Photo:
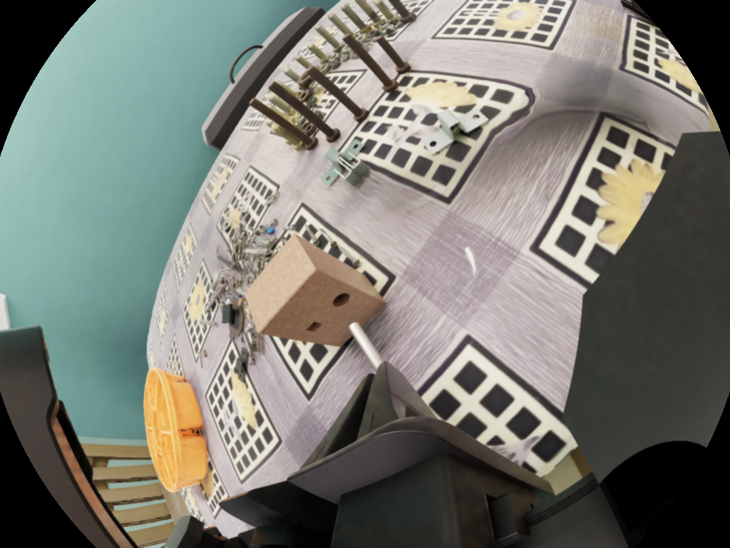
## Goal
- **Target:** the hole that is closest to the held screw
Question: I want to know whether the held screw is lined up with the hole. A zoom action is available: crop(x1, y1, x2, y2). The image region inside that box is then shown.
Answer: crop(300, 270, 430, 400)
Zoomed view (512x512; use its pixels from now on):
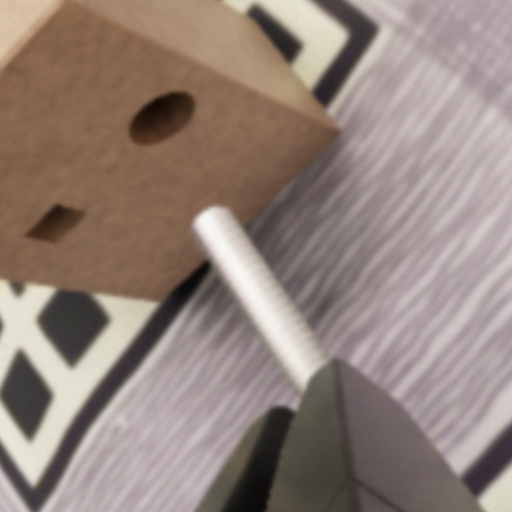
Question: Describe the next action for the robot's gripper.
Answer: Swing the held screw's tail end 5 deg closer to the camera, pivoting on its leading end. Shift the held screw 0.0021 m right. Then push it straight in.
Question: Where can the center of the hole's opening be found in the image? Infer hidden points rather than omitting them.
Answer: [162, 118]
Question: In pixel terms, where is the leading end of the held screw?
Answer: [207, 216]
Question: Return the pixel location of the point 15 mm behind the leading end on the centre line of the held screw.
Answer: [273, 316]
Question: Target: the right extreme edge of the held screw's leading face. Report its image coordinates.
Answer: [226, 204]
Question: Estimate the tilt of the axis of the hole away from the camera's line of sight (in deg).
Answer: 58
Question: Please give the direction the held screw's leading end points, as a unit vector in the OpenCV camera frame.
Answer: [-0.53, -0.70, 0.49]
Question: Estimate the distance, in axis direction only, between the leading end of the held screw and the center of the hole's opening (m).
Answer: 0.0151
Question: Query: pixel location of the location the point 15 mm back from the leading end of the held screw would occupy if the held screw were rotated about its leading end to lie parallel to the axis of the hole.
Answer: [272, 313]
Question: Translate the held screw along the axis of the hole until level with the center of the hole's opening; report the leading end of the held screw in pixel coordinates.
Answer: [148, 128]
